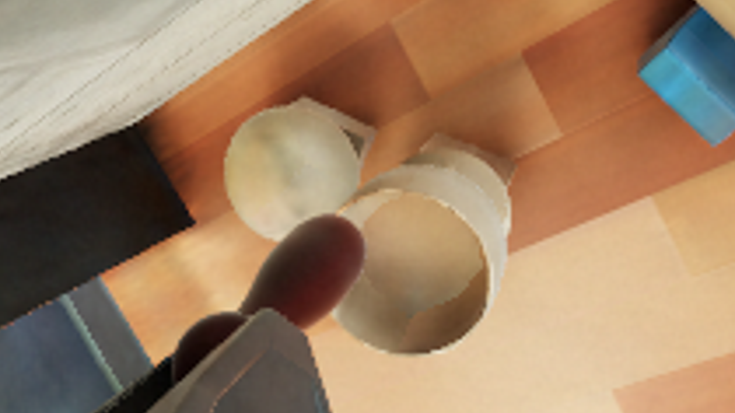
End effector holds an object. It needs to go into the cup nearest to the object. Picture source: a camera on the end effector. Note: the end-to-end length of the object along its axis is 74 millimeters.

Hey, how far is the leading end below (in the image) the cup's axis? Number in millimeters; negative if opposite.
-15.1
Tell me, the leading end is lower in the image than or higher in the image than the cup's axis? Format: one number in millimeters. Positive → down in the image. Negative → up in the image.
-15.1
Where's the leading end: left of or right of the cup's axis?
left
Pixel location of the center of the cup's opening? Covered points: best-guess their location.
(400, 277)
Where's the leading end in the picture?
(332, 247)
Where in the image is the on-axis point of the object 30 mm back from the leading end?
(290, 294)
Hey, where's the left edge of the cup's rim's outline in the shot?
(318, 264)
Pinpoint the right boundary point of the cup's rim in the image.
(488, 290)
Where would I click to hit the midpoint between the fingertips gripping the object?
(234, 343)
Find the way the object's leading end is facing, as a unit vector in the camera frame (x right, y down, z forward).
[0.37, -0.37, 0.85]
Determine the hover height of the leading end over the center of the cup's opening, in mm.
24.6 mm
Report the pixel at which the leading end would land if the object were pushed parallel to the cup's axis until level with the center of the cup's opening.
(361, 216)
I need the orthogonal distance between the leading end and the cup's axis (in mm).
18.8 mm
